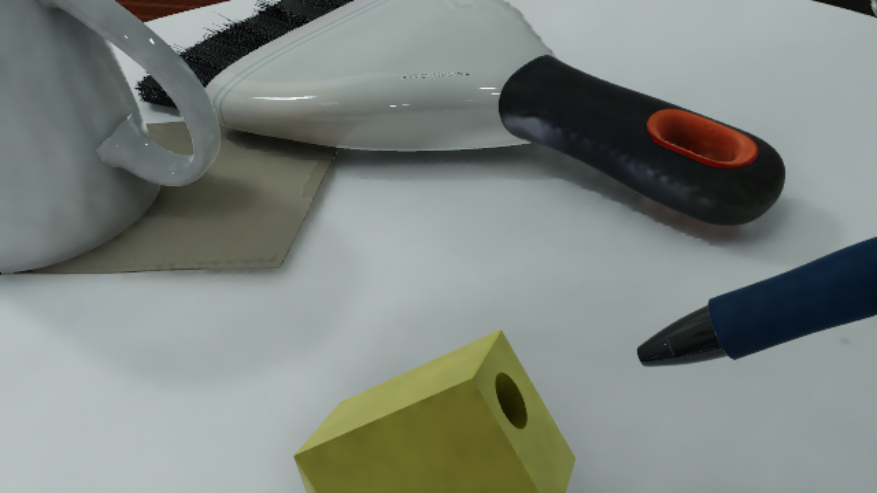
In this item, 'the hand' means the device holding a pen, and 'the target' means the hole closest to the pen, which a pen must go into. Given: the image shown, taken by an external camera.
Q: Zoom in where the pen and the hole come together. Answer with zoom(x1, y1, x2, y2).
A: zoom(350, 33, 810, 493)
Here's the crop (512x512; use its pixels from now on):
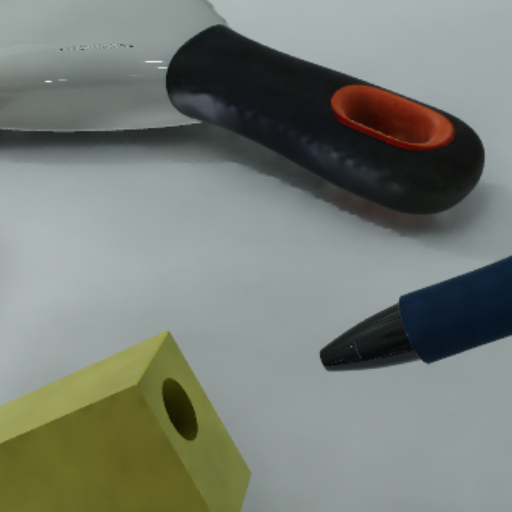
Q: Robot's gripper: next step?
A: Swing the pen's tail end 3 deg up in the image and 3 deg away from the camera, pivoting on its leading end. Shift the pen 1.8 mm up in the image and 5.7 mm away from the camera. Then slide it straight in.
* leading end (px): [324, 360]
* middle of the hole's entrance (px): [180, 409]
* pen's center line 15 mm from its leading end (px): [410, 331]
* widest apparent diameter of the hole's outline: 68 px
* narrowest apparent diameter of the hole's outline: 26 px
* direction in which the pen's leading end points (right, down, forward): [-0.81, 0.37, 0.45]
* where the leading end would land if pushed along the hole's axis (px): [172, 423]
